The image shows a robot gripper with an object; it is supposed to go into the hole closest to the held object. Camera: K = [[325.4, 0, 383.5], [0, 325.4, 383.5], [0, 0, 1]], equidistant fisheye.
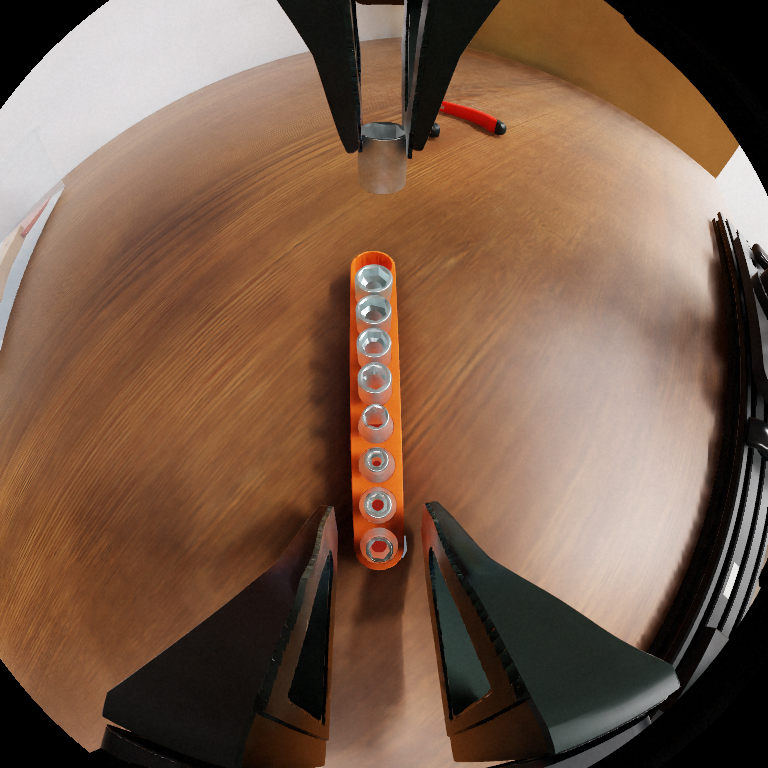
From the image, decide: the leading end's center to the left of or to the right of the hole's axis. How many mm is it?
right, 3.0 mm
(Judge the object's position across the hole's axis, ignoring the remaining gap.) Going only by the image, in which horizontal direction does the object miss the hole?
Rightward
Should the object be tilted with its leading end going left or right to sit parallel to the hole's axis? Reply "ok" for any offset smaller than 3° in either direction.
ok
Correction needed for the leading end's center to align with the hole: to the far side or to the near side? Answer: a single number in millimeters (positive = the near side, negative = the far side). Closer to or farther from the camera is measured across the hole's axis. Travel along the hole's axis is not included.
2.5
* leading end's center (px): (381, 182)
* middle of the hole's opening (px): (372, 265)
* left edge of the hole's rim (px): (353, 265)
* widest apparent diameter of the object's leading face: 47 px
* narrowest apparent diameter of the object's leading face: 24 px
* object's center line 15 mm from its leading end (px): (383, 145)
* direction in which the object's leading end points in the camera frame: [-0.03, 0.37, 0.93]
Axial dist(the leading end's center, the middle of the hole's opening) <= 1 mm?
no
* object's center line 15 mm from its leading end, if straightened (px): (382, 144)
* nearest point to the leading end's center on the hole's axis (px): (372, 186)
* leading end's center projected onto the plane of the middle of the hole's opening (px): (379, 260)
